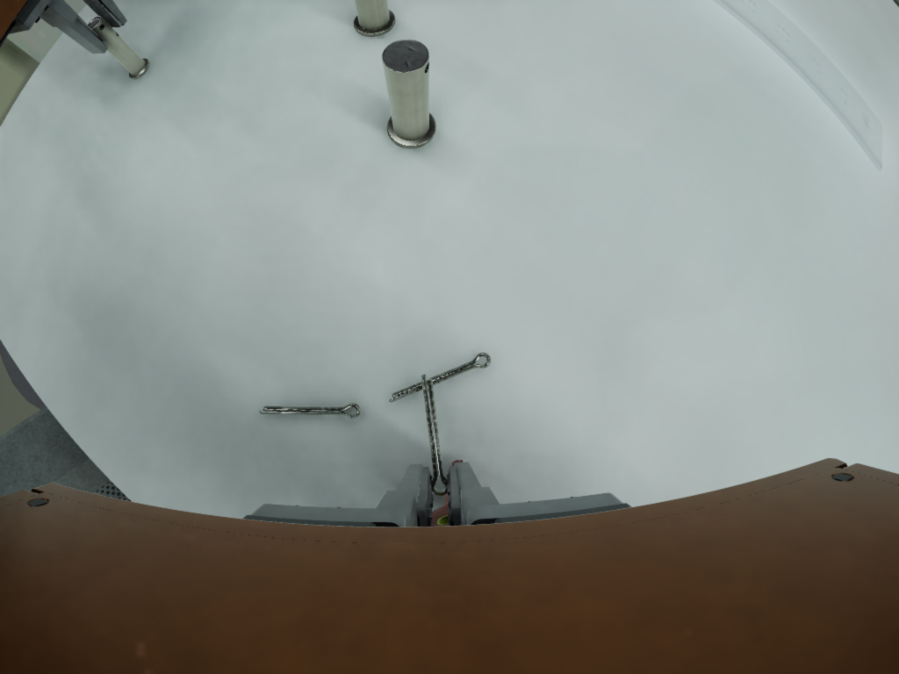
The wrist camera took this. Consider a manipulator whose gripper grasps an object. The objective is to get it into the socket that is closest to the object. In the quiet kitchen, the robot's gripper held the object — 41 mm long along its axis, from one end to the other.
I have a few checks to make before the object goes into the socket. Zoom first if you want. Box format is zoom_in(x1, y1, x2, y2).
zoom_in(360, 400, 520, 560)
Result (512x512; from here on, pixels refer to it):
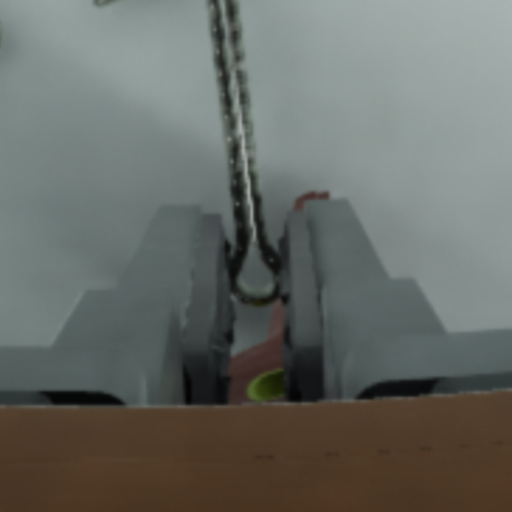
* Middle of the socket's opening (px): x=298, y=378

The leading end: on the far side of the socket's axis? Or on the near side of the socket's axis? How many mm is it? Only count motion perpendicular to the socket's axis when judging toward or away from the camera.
Near side, 2.0 mm

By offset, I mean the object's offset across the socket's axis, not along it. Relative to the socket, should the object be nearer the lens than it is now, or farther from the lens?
Farther

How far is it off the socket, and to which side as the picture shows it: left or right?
1.4 mm to the left

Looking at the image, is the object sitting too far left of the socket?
Yes
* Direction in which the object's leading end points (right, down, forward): [0.11, 0.99, -0.02]

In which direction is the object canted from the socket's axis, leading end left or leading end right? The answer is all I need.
Left

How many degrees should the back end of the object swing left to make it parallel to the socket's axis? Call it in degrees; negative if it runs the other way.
9
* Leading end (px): x=260, y=305
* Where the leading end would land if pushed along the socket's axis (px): x=287, y=389
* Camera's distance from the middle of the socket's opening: 14.6 cm
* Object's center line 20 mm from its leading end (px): x=237, y=120
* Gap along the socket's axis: 10.1 mm
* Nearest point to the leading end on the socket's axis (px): x=271, y=295
